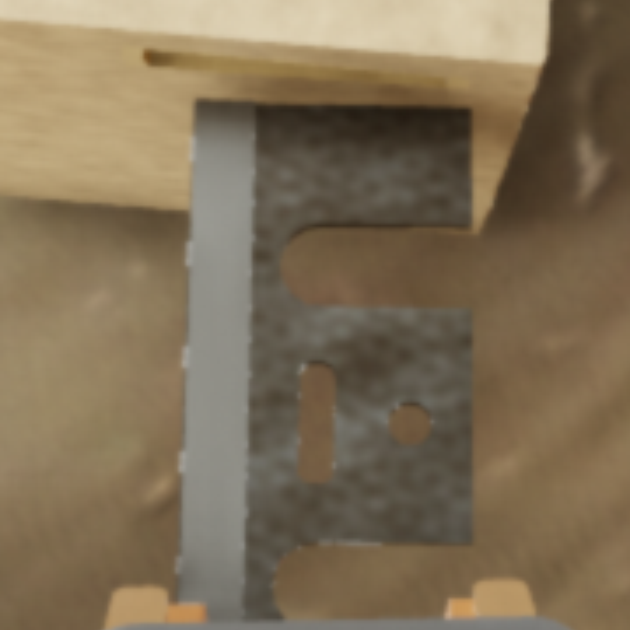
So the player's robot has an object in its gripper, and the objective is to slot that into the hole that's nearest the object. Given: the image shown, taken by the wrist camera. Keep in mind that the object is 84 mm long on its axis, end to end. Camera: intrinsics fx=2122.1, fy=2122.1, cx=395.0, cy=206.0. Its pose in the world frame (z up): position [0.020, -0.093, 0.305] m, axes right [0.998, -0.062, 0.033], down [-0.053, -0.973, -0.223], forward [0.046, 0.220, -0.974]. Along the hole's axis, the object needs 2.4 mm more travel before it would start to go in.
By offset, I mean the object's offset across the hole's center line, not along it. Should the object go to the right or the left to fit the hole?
It should go to the left.

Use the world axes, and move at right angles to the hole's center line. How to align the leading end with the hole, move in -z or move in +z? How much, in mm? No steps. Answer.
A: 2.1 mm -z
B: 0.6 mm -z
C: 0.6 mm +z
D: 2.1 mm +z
D

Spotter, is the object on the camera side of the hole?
No

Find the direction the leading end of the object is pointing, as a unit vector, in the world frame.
[0.07, 1.00, -0.05]

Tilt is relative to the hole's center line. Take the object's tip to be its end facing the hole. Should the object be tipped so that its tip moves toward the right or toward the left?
Its tip should move toward the right.

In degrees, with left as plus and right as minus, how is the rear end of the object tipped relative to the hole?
-3.8°

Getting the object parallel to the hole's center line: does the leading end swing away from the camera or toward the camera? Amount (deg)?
toward, 2.8°

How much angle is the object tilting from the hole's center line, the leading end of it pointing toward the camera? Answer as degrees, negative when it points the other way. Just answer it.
-2.8

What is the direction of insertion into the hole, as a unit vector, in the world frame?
[0.14, 0.99, 0.00]

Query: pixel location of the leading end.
(332, 106)

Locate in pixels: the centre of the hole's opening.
(295, 70)

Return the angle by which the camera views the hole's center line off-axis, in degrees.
73.6°

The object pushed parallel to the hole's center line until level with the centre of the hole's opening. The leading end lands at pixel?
(334, 80)
